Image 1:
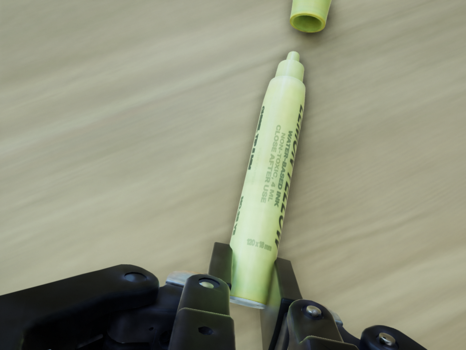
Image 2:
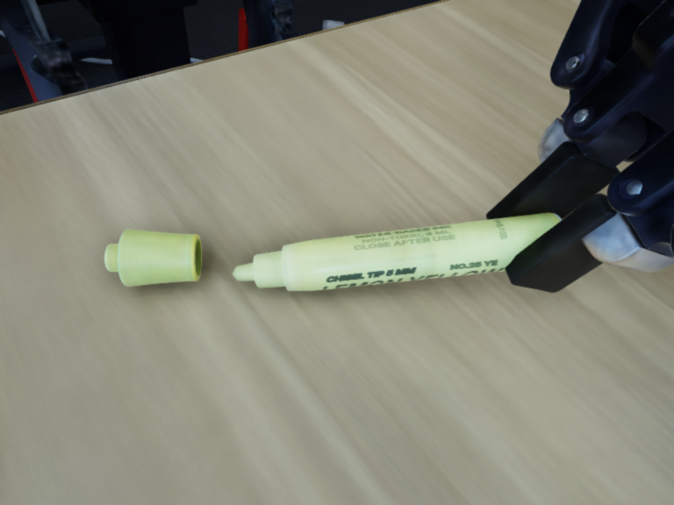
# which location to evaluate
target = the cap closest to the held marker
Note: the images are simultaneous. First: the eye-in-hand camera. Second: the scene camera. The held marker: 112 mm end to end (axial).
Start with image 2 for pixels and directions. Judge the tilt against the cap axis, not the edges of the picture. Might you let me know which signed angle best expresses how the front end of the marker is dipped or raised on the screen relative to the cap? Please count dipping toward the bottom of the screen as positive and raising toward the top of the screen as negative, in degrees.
+6°
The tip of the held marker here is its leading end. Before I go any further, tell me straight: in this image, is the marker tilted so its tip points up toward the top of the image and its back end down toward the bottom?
No
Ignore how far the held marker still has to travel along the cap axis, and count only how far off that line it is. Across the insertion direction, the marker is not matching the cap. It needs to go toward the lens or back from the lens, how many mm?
Toward the lens, 4.3 mm.
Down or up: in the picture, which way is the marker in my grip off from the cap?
down
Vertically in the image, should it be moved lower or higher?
Higher
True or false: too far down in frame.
True
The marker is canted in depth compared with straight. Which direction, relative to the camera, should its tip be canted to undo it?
Toward the camera
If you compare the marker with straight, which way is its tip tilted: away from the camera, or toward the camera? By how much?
Away from the camera, 12 degrees
